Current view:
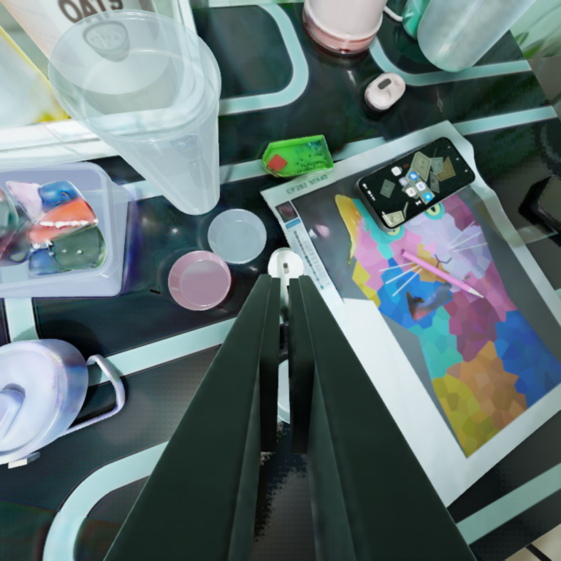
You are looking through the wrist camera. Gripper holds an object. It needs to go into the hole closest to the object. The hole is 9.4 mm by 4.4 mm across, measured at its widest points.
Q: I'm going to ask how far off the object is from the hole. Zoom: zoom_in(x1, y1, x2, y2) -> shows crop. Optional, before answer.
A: zoom_in(230, 190, 330, 290)
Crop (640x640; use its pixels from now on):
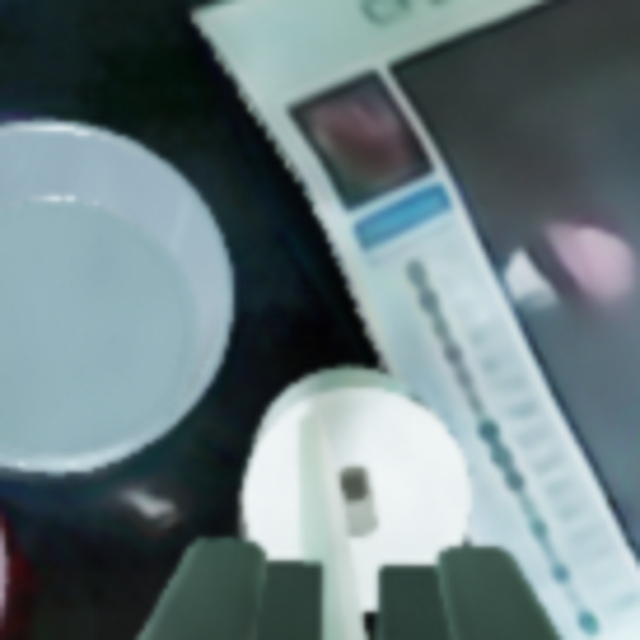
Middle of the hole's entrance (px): x=357, y=501
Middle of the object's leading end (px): x=317, y=444
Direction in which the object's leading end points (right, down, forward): [-0.02, -0.26, 0.97]
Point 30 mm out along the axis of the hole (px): x=367, y=546
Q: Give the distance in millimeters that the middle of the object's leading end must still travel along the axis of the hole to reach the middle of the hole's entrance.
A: Can't tell exactly when looking along the axis: probably 0 to 14 mm. A look from the side would settle it.
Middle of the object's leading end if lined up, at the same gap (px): x=357, y=502
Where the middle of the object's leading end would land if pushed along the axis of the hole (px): x=317, y=444
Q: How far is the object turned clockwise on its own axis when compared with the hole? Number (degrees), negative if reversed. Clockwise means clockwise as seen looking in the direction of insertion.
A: -12
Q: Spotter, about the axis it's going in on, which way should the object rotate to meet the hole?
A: Clockwise
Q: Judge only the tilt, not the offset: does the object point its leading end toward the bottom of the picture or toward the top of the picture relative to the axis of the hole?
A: Up
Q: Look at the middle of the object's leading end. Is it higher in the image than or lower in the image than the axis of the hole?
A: Higher
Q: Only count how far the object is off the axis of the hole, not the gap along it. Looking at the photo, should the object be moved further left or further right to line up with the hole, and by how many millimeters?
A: Further right, 5.1 mm
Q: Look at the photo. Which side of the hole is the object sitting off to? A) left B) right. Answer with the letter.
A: A
